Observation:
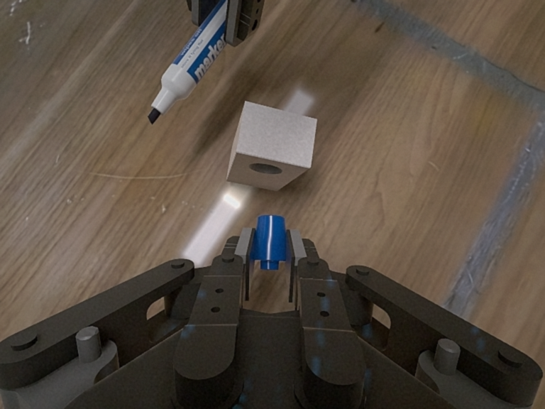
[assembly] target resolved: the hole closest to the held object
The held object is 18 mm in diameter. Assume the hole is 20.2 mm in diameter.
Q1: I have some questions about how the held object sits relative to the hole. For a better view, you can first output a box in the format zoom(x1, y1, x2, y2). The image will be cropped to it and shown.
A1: zoom(200, 160, 360, 320)
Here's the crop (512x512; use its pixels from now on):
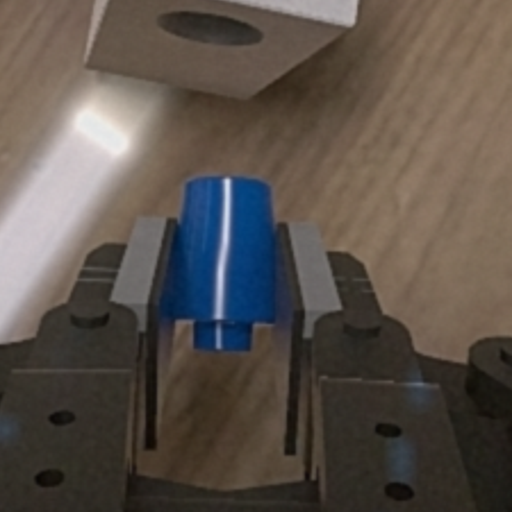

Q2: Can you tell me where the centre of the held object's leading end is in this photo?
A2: [228, 184]

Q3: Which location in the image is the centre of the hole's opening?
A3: [209, 29]

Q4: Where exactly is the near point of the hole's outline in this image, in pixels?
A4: [210, 13]

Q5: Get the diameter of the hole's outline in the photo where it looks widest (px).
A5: 110

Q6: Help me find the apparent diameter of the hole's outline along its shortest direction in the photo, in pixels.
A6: 30

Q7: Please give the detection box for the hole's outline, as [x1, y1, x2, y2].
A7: [155, 11, 263, 45]

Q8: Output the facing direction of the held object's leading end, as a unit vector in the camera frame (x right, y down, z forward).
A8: [0.04, -0.97, 0.22]

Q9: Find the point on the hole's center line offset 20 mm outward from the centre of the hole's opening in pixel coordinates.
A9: [192, 135]

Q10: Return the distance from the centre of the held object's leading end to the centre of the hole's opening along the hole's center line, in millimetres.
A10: 28.5

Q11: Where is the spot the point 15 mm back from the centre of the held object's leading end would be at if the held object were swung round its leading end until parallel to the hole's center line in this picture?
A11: [215, 270]

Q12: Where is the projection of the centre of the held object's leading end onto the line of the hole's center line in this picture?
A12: [185, 181]

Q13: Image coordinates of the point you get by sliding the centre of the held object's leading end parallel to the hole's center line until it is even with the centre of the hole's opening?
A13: [252, 27]

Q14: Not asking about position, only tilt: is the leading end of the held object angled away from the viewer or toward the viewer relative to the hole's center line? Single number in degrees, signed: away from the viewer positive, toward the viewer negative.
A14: 4

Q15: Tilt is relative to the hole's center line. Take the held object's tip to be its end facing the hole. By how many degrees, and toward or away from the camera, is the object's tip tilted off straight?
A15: 4 degrees, away from the camera.

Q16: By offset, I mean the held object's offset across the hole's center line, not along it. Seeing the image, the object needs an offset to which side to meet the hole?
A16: The left

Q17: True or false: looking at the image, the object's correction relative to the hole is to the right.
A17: False

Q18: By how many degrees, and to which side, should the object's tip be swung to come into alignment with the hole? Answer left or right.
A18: 6 degrees, right

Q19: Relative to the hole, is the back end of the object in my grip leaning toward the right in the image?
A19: Yes

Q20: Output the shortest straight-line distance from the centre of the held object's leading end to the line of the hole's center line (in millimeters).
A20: 9.5
